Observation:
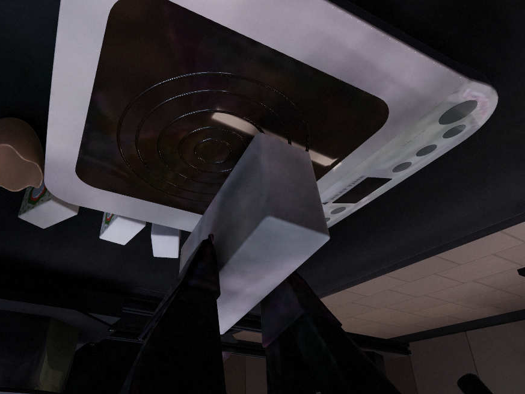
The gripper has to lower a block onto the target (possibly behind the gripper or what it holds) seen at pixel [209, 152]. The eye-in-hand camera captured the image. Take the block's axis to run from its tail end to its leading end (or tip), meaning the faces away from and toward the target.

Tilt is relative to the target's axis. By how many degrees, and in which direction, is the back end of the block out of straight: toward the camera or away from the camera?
12°, toward the camera

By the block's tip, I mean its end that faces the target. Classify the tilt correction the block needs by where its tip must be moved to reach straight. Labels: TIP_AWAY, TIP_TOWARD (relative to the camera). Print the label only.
TIP_TOWARD

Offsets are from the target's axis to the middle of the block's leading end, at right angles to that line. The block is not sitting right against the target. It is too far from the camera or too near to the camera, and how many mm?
Too near to the camera, by 12.2 mm.

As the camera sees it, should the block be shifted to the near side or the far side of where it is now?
the far side

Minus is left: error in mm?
11.8 mm

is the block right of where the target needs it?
yes

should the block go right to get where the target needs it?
no
